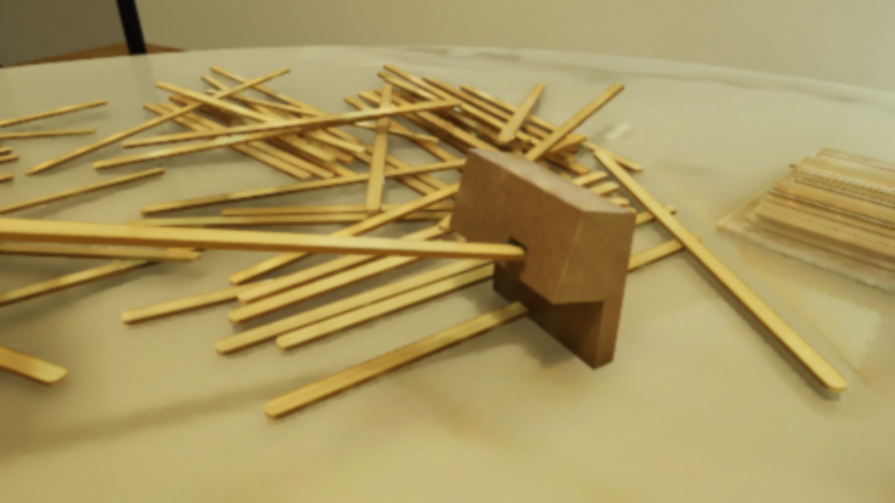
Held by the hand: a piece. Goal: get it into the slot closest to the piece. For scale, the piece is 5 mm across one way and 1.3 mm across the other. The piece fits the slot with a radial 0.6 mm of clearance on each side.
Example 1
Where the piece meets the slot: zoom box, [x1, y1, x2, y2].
[400, 150, 620, 370]
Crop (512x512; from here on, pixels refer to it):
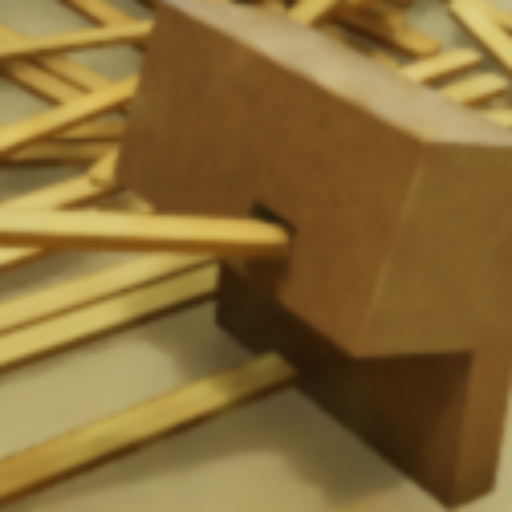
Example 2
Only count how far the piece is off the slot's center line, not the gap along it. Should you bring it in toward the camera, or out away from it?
Out away from it
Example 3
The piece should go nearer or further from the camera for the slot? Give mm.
Further, 2 mm.
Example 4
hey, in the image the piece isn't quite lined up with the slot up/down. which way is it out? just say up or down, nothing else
down
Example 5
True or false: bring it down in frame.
False
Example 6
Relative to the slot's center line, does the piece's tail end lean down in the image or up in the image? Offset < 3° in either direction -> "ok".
ok
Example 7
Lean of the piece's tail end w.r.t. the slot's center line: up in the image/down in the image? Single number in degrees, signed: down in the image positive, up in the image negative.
-2
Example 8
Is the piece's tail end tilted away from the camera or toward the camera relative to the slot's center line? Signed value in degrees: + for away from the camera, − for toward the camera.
6
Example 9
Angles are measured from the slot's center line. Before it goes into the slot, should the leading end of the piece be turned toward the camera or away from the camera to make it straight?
away
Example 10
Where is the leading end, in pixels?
[281, 239]
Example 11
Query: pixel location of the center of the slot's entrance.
[271, 226]
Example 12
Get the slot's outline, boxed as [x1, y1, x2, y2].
[246, 199, 297, 254]
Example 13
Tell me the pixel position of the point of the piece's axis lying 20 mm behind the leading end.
[79, 230]
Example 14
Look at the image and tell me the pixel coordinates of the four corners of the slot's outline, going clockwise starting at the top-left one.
[254, 199], [297, 228], [289, 254], [246, 224]
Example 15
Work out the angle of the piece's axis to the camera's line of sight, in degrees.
54°
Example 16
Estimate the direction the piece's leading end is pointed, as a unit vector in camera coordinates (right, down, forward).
[0.87, 0.04, 0.49]
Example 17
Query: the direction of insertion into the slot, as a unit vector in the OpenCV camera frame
[0.81, 0.00, 0.59]
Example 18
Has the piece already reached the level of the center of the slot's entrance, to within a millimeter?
Yes
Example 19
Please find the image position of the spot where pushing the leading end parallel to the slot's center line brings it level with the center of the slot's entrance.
[288, 239]
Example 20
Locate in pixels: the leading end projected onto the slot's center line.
[264, 226]
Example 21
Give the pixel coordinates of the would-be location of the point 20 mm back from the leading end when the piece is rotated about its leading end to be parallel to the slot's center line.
[93, 238]
